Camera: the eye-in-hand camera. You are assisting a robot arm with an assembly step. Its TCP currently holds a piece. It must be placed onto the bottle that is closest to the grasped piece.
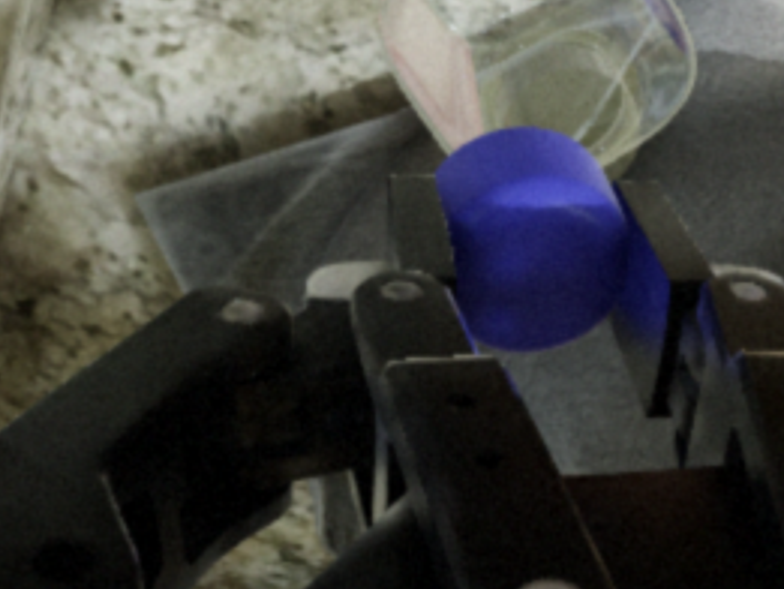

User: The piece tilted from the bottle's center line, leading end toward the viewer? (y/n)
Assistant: yes
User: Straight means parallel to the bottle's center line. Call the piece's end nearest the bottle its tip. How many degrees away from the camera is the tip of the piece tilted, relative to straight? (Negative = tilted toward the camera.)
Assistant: -3°
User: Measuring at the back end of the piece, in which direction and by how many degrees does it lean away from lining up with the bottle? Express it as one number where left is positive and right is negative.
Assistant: -4°
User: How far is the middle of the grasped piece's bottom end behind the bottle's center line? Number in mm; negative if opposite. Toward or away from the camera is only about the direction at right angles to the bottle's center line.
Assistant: 1
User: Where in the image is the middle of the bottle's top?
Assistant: [571, 135]
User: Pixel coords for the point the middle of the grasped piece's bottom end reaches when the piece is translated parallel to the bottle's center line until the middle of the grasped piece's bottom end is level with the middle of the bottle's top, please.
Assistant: [505, 156]
